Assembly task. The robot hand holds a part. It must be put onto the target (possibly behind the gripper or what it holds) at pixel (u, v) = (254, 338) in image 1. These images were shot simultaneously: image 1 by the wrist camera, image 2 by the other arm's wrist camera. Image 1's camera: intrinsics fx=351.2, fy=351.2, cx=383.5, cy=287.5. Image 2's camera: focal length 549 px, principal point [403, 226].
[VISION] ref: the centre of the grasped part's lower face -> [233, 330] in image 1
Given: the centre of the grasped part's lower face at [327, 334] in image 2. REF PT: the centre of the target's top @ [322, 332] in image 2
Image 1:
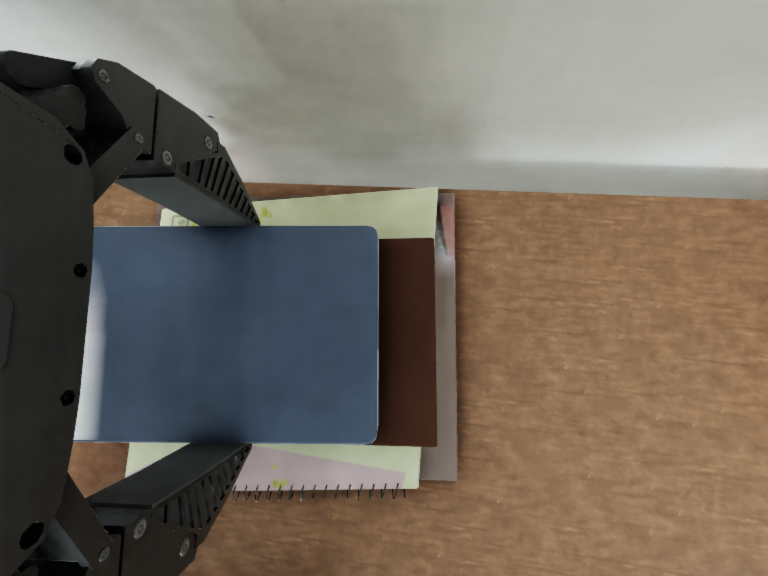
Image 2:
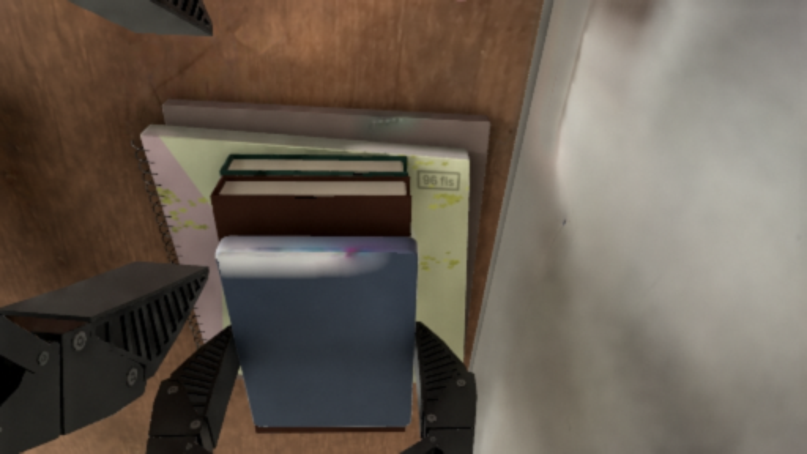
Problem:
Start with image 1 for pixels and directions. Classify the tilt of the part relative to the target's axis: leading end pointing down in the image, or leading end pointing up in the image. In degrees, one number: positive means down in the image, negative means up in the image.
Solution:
-1
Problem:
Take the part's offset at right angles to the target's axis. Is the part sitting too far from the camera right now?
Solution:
Yes
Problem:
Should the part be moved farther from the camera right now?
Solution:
No
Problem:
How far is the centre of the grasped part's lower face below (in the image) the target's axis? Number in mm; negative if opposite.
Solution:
-5.0
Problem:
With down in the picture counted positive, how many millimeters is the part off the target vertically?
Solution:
-5.0 mm
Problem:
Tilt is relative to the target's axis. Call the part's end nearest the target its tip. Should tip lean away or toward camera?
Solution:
toward
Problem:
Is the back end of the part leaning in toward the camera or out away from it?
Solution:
toward
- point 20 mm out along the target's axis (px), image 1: [235, 340]
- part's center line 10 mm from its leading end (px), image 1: [224, 331]
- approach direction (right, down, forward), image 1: [0.08, 0.10, 0.99]
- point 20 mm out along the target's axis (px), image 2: [319, 355]
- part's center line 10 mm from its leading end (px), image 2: [326, 347]
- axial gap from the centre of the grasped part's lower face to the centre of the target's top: 9.3 mm
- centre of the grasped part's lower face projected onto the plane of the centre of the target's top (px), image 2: [329, 324]
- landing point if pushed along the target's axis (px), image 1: [242, 330]
